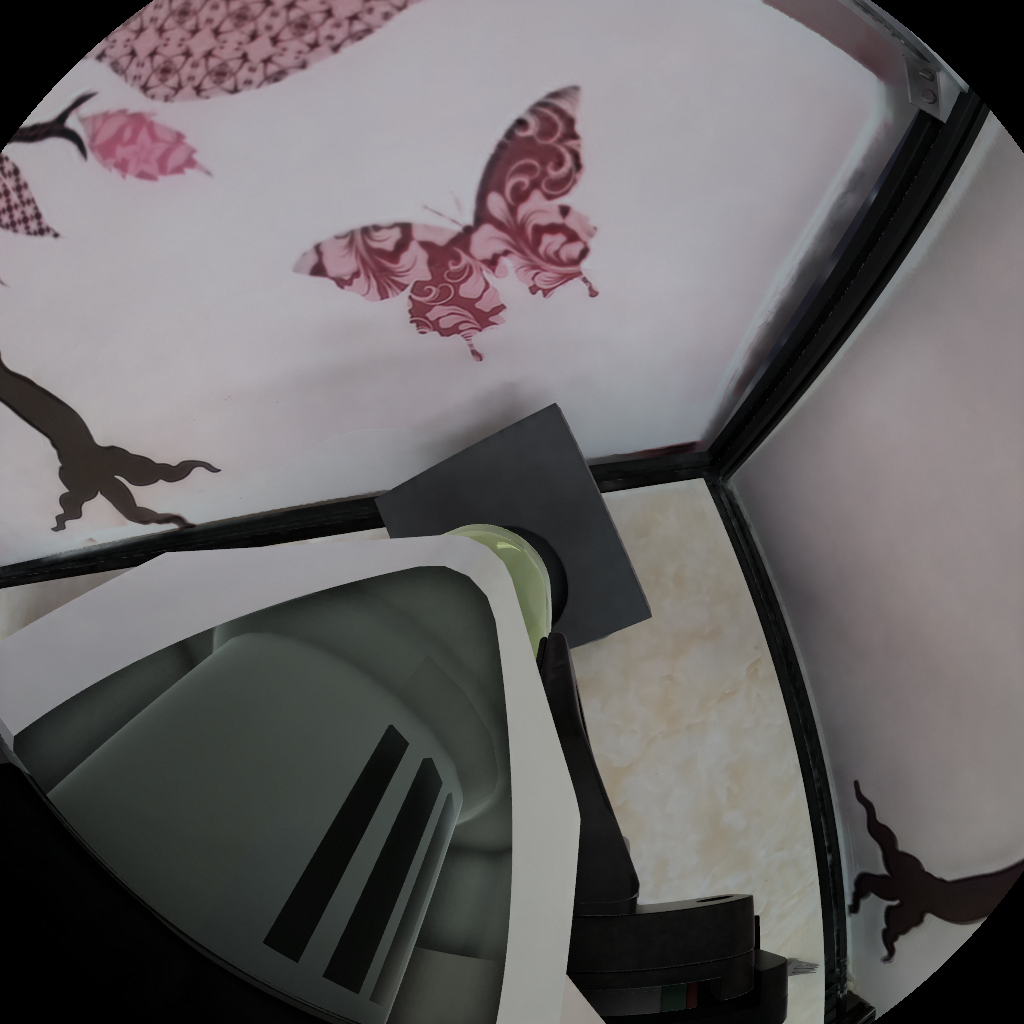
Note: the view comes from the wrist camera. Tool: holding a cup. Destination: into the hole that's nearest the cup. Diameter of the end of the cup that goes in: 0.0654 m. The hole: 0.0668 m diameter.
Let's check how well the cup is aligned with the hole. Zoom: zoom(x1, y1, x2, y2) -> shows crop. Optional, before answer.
zoom(370, 440, 610, 680)
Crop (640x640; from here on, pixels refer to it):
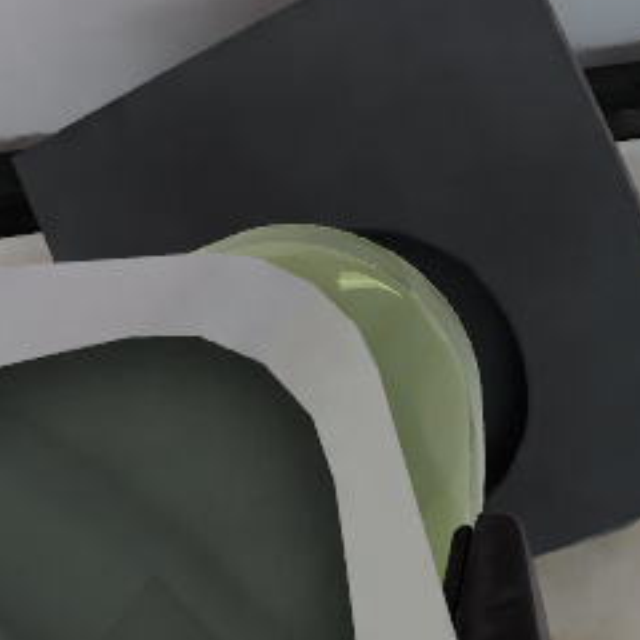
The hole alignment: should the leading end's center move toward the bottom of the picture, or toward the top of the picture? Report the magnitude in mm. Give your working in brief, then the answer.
Leading end at [312, 385], hole at [364, 390]
Gap along the axis ≈ 27.0 mm
Pushed straight in, it lands at [353, 354]
Its miss has a component of 35.0 px toward the top of the picture
Scale that way ≈ 4.77 px/mm
Offset = 35.0 / 4.77 = 7.3 mm
=> 7.3 mm down
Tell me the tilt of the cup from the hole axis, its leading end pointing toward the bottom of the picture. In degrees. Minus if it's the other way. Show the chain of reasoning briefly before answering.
Leading end at [312, 385]
10 mm back along its center line: [296, 409]
If it were straight, that would be at [294, 398]
The difference has a component of 11.3 px toward the bottom of the picture
At about 5.56 px/mm, that's 11.3 / 5.56 = 2.0 mm
Its back end leans asin(2.0 / 10) = 12° that way, so its leading end points toward the top of the picture
=> -12
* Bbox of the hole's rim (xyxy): [212, 228, 527, 542]
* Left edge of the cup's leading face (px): [155, 375]
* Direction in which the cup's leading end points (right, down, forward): [0.22, -0.27, 0.94]
